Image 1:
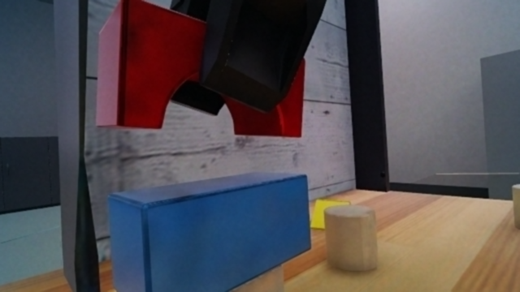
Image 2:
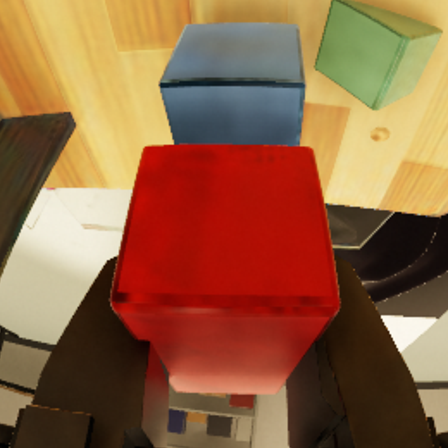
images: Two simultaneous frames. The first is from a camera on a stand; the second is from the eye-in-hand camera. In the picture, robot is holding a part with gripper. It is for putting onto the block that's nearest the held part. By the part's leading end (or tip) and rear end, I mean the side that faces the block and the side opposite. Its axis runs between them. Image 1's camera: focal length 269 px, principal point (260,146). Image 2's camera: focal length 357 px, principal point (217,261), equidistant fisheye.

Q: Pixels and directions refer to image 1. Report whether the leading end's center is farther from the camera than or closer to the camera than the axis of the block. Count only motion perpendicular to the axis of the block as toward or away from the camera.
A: Closer
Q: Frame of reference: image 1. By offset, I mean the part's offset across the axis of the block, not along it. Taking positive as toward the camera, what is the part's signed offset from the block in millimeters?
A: +0.9 mm
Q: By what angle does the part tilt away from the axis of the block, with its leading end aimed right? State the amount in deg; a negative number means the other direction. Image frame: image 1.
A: -6
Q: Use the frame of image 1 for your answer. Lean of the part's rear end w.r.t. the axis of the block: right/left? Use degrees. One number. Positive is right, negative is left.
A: 6
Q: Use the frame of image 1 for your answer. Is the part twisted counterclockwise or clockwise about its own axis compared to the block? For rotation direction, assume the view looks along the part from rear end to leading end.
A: Clockwise
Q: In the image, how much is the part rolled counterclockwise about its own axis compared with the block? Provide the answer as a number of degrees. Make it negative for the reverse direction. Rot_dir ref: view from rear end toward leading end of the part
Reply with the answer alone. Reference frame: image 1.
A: -3
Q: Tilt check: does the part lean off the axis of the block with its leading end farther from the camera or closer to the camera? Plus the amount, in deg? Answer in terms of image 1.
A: Farther, 3°
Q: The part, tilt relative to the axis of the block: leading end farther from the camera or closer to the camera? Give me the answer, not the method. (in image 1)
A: Farther
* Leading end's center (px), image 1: (208,133)
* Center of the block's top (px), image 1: (219,182)
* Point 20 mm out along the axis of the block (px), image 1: (215,123)
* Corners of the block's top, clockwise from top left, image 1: (105,193), (256,171), (309,173), (141,205)
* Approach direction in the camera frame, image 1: [0.06, 1.00, 0.00]
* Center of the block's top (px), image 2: (237,181)
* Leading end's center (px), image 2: (228,244)
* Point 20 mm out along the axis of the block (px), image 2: (229,251)
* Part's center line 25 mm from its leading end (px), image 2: (226,348)
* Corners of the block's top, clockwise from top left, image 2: (154,82), (308,82), (287,245), (197,240)
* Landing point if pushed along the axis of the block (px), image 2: (235,187)
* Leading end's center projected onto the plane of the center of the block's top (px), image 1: (211,183)
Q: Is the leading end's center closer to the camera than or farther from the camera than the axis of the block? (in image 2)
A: Farther
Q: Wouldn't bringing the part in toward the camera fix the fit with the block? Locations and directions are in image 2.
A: Yes
